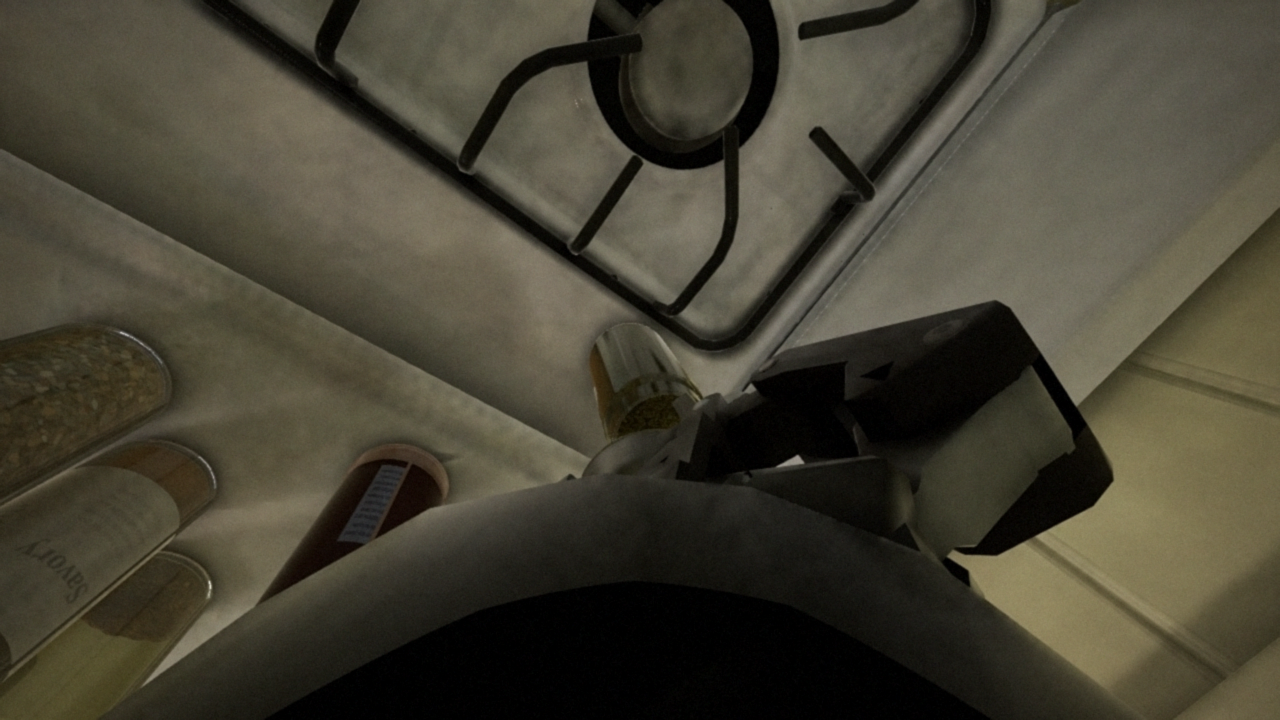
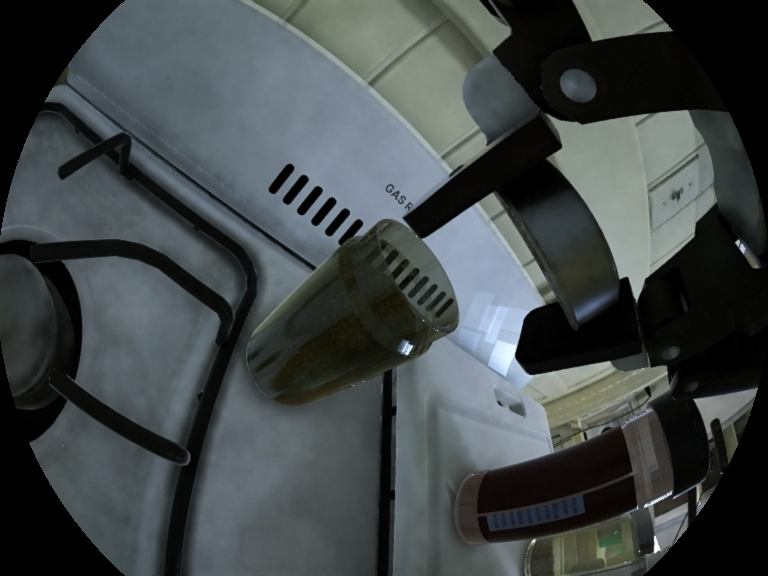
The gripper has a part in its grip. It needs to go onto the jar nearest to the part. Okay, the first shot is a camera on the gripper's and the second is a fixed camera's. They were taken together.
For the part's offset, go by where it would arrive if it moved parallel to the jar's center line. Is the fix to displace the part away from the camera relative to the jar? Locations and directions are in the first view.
Yes
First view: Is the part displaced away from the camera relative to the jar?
No
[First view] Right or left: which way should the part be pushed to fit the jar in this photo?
It should be pushed to the right.
